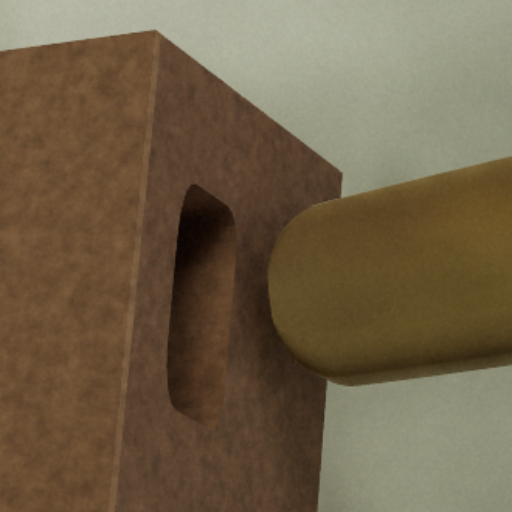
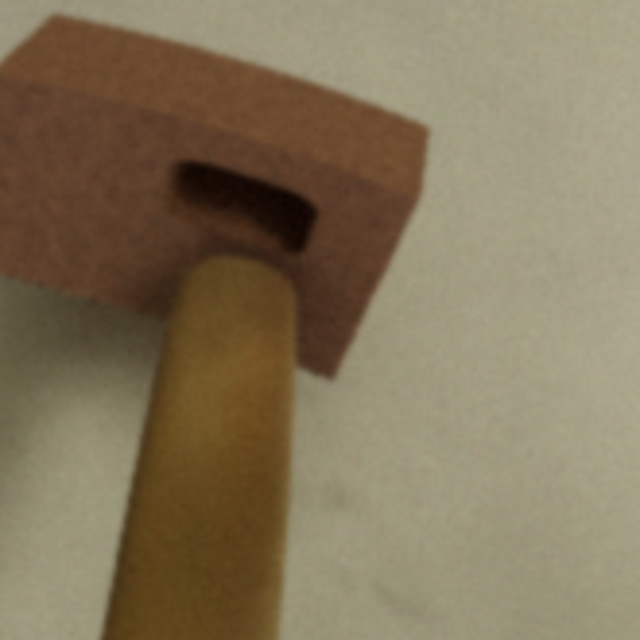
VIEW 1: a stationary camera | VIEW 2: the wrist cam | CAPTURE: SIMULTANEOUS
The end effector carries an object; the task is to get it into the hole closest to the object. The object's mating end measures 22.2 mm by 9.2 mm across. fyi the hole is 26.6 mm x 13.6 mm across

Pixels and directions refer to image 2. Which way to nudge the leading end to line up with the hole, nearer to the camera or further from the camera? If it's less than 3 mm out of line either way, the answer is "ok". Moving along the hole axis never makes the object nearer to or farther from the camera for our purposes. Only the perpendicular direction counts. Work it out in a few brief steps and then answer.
Image 2: leading end at (238, 275), hole at (238, 206)
Image 1: leading end at (283, 304), hole at (201, 305)
Let g be the gap along the axis, d the offset away from image 2's camera, and s the offset to the right in image 2
s ≈ 4.6 mm
In image 2 it looks 12.1 mm out along the axis: 0.52 g + 0.85 d - 0.02 s = 12.1
In image 1 it looks 9.3 mm out along the axis: 0.88 g + 0.43 d + 0.19 s = 9.3
Solving: g = 3.7 mm, d = 12.1 mm
Answer: Nearer
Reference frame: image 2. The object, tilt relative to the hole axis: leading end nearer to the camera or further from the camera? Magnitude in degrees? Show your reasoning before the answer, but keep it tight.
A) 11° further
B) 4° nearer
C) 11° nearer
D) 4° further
Leading end at (238, 275)
50 mm back along its center line: (211, 488)
If it were straight, that would be at (168, 456)
The difference has a component of 16.9 px further from the camera
At about 4.5 px/mm, that's 16.9 / 4.5 = 3.8 mm
Its rear end leans asin(3.8 / 50) = 4° that way, so its leading end points nearer to the camera
Answer: B
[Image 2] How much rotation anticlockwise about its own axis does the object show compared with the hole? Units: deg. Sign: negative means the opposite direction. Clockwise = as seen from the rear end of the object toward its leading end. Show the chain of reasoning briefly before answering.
Across its leading end, its midline runs from (197, 270) to (278, 282)
Matched to the hole, that would run from (198, 266) to (277, 285)
So it's rolled about 8° anticlockwise
Answer: 8
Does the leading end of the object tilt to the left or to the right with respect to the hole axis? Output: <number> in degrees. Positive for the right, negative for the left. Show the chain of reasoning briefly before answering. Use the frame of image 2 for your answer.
Leading end at (238, 275)
50 mm back along its center line: (211, 488)
If it were straight, that would be at (168, 456)
The difference has a component of 52.4 px to the right
At about 6.77 px/mm, that's 52.4 / 6.77 = 7.7 mm
Its rear end leans asin(7.7 / 50) = 9° that way, so its leading end points to the left
Answer: -9
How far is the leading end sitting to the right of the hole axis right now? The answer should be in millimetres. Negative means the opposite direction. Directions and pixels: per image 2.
4.6
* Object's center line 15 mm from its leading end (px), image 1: (407, 280)
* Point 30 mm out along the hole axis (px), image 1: (450, 286)
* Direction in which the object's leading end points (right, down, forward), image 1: [-0.86, 0.21, 0.47]
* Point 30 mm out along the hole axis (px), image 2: (199, 296)
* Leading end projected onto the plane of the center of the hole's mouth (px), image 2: (242, 265)
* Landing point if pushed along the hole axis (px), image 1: (255, 307)
